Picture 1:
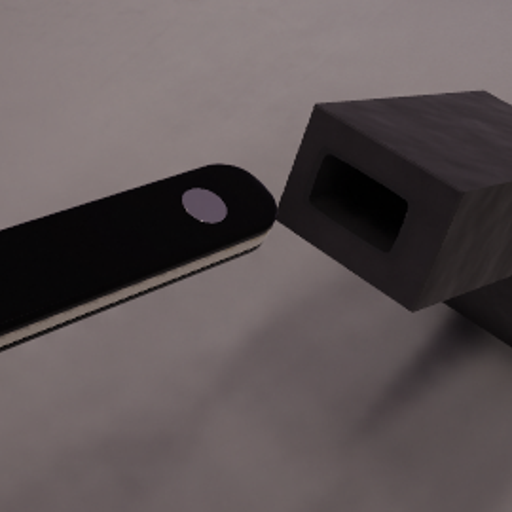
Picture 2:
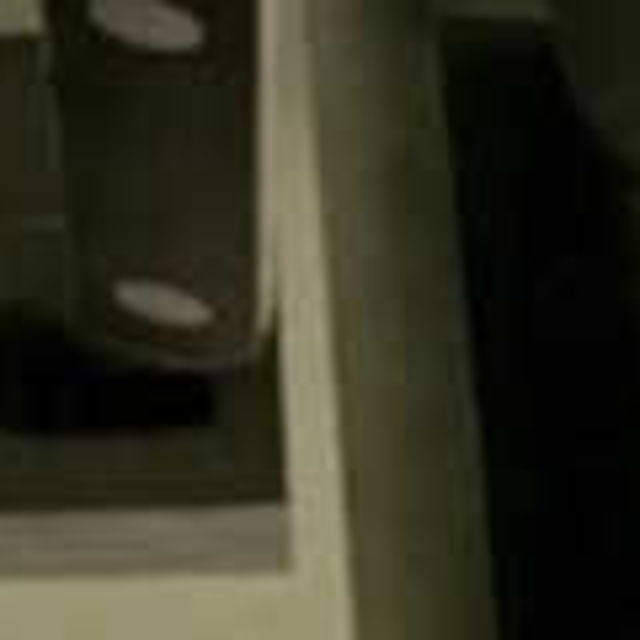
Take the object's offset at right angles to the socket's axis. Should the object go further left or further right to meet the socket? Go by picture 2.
left
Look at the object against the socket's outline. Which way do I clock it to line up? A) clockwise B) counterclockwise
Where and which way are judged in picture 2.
B
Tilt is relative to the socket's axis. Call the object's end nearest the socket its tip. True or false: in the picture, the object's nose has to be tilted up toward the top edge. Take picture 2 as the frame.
True
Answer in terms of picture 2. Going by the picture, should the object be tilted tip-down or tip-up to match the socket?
tip-up
